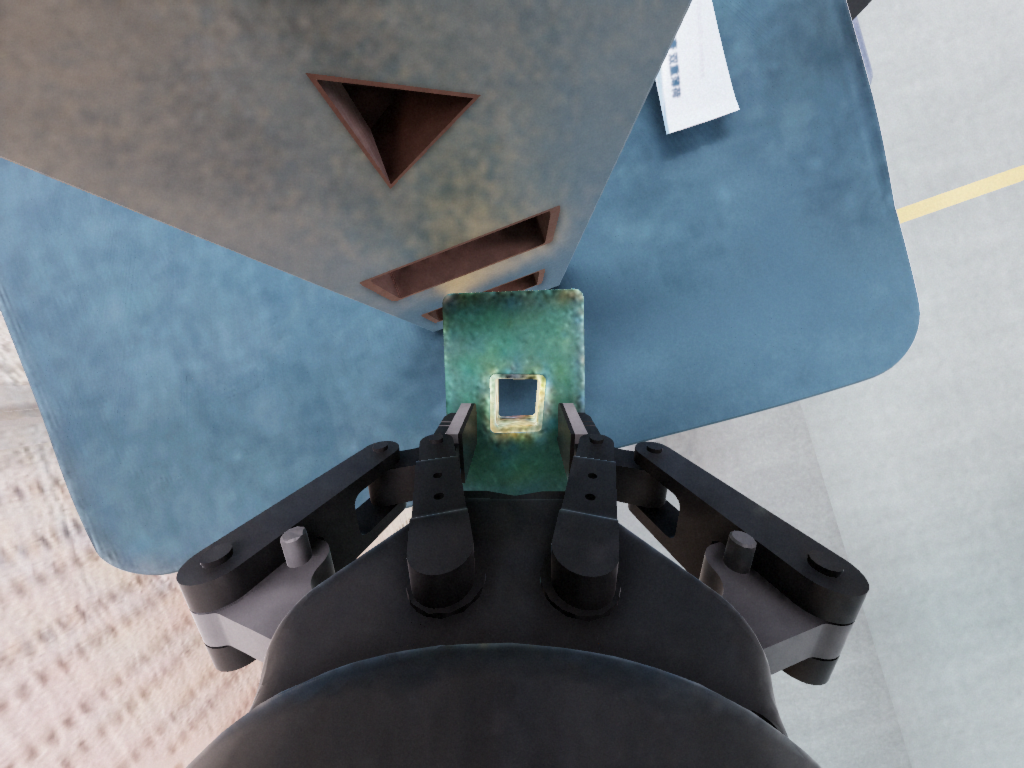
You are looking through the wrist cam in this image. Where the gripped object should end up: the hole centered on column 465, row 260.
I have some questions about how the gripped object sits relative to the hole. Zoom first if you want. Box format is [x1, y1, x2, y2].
[290, 130, 790, 630]
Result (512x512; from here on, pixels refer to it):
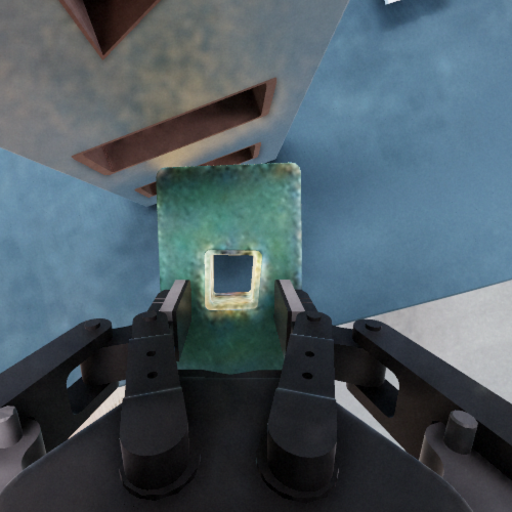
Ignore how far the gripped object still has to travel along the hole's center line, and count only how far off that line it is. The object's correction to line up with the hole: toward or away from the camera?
Toward
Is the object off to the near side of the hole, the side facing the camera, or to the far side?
far
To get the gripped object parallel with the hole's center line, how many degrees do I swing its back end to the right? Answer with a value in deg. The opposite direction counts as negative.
19
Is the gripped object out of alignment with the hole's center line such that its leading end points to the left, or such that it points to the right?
Right
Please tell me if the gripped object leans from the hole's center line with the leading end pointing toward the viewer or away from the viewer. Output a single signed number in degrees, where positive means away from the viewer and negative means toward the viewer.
-5
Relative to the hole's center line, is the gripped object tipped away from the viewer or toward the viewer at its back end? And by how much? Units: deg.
5° away
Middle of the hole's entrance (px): [180, 133]
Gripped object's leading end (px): [228, 167]
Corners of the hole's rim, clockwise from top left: [80, 154], [267, 82], [261, 116], [112, 172]
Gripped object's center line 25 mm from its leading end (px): [229, 216]
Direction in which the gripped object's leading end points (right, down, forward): [-0.02, -0.99, -0.14]
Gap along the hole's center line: 12.5 mm
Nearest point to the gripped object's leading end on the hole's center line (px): [190, 162]
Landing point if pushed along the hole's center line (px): [220, 144]
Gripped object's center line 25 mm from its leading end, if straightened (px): [245, 213]
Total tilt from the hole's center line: 19°
